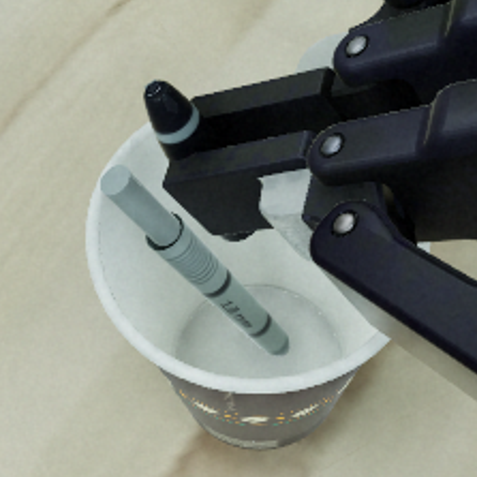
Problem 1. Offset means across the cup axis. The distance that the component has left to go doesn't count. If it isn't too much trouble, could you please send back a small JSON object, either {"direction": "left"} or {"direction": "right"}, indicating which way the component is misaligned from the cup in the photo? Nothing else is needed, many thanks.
{"direction": "left"}
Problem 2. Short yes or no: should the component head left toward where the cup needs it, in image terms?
No
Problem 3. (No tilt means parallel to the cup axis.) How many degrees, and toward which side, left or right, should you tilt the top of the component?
17 degrees, right
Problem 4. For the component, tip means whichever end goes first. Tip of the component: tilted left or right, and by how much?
Right by 17°
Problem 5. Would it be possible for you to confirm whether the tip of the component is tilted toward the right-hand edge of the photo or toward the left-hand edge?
It is tilted toward the right-hand edge.
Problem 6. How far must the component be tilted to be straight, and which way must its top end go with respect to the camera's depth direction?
5 degrees, top end toward the camera
